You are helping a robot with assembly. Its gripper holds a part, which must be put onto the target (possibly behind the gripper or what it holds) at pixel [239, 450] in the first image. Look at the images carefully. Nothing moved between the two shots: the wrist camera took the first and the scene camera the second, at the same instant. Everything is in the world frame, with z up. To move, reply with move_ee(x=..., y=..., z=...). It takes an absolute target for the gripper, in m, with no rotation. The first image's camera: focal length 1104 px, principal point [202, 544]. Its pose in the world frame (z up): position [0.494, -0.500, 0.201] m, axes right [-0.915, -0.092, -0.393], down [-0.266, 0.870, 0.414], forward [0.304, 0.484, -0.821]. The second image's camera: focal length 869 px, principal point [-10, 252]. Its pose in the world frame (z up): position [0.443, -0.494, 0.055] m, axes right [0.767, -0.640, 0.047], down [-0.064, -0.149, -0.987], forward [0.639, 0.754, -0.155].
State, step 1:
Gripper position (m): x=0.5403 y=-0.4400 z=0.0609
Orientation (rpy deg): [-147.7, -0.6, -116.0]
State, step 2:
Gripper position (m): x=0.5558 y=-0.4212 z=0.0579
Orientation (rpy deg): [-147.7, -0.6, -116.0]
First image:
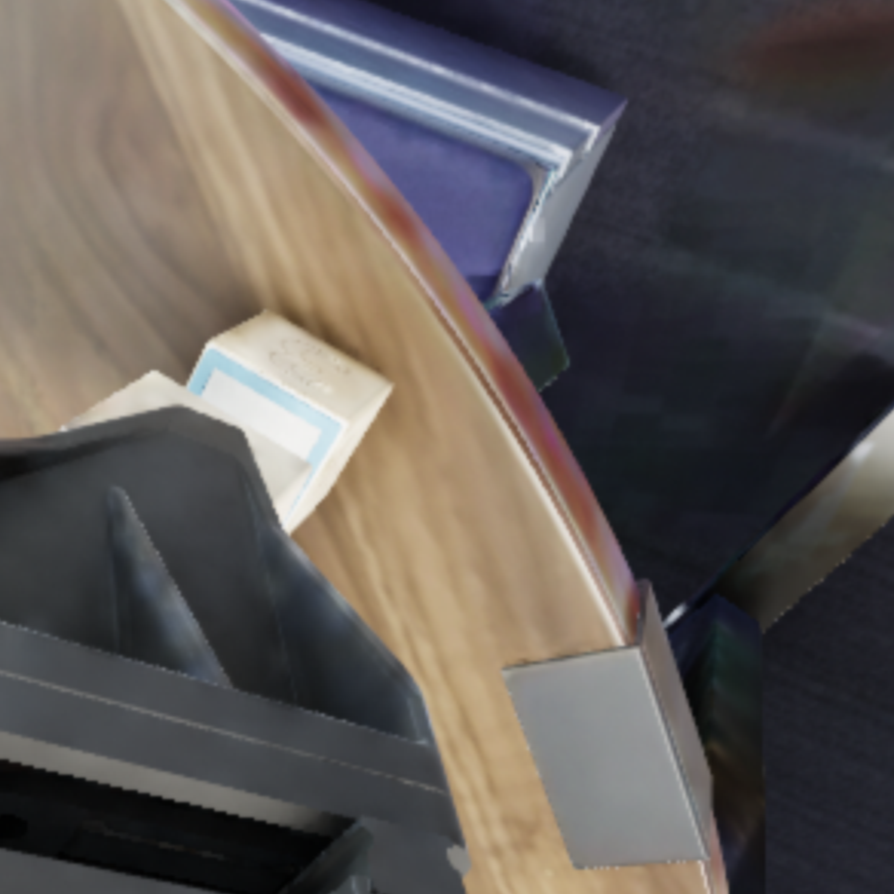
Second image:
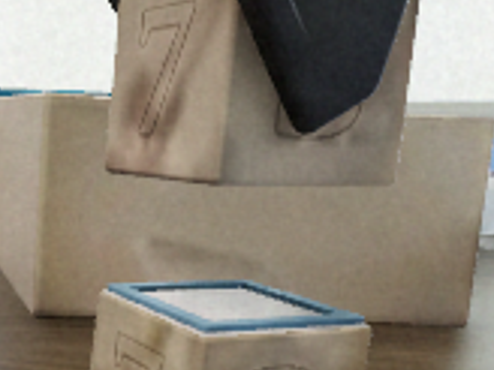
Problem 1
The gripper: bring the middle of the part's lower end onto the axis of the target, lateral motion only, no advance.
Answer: move_ee(x=0.5556, y=-0.4209, z=0.0579)
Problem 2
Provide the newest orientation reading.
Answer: [-147.7, -0.6, -116.0]
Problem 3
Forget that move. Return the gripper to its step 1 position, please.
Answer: move_ee(x=0.5403, y=-0.4400, z=0.0609)
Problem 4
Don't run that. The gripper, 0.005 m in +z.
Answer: move_ee(x=0.5558, y=-0.4212, z=0.0629)
